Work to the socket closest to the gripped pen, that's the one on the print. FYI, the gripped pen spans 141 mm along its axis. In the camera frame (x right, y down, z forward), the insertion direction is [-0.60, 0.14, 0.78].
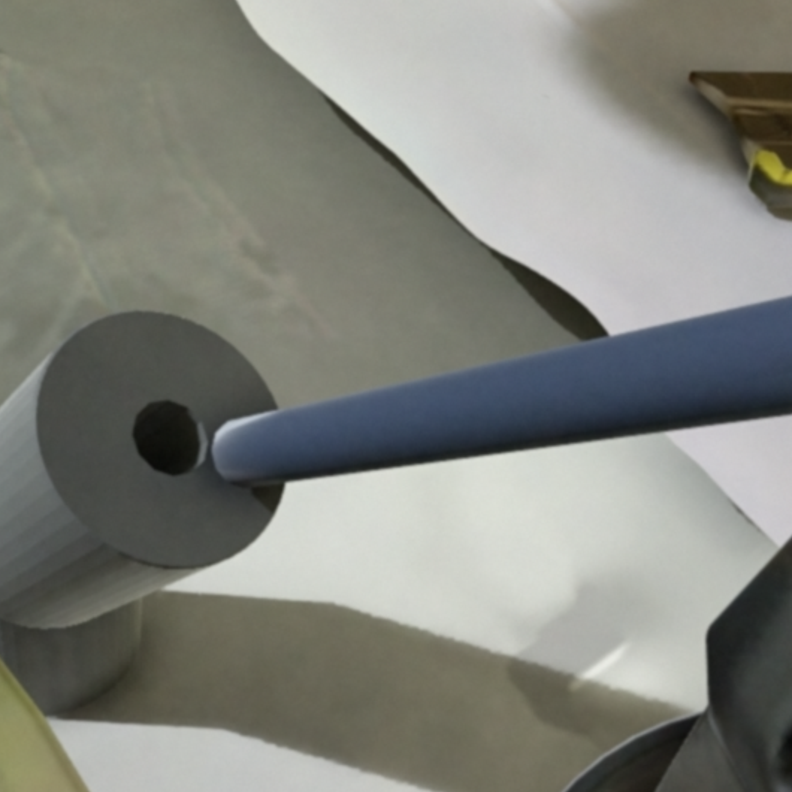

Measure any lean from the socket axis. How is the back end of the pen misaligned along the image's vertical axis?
Tilted down
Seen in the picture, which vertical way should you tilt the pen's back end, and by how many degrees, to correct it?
Up, 9°
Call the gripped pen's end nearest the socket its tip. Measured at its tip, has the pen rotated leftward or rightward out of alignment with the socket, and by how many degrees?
Leftward, 5°
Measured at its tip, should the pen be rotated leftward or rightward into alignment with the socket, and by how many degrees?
Rightward, 5°
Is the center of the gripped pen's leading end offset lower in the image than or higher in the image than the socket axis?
Lower
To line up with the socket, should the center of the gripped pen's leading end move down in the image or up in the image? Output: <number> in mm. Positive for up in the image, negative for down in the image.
1
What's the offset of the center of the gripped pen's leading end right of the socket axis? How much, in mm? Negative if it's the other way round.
8
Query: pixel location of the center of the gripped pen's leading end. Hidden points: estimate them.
[239, 454]
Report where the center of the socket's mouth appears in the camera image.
[170, 437]
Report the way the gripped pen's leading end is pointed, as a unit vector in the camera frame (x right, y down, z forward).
[-0.67, -0.02, 0.74]
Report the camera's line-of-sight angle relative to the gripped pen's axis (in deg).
30°
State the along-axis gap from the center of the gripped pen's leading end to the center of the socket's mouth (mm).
2 mm
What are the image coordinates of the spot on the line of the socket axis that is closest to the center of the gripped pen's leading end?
[175, 434]
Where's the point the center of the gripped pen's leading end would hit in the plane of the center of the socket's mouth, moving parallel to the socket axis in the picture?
[233, 457]
